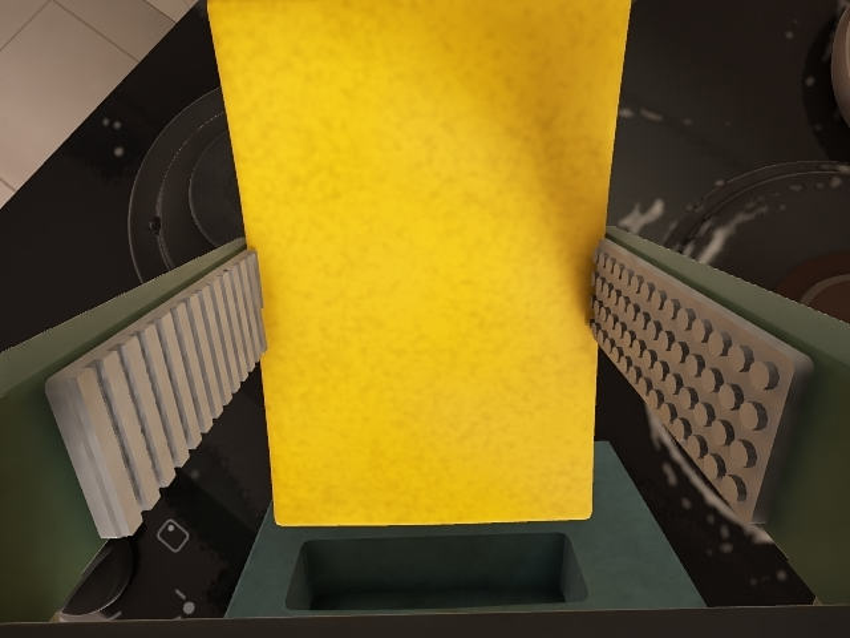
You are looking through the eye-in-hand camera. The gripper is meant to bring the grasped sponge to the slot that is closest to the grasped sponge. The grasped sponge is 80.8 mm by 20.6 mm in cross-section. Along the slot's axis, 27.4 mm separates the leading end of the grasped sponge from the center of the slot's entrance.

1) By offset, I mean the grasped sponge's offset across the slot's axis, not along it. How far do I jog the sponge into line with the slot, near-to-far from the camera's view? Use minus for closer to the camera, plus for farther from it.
+2.0 mm
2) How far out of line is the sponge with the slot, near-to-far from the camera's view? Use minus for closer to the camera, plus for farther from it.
-2.0 mm
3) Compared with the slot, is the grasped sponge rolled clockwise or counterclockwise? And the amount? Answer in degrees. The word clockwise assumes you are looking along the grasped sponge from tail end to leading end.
0 deg
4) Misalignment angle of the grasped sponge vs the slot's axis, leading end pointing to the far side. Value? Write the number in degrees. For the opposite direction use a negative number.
-7
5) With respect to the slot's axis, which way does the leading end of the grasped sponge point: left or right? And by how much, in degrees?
1 deg left
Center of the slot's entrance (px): (435, 569)
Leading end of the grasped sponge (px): (432, 502)
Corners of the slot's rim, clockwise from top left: (302, 540), (567, 531), (592, 603), (281, 613)
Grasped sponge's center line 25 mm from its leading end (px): (430, 418)
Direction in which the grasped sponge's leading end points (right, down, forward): [0.03, 0.97, 0.26]
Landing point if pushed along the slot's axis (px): (435, 575)
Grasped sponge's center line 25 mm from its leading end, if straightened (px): (429, 424)
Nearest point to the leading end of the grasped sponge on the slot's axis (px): (432, 496)
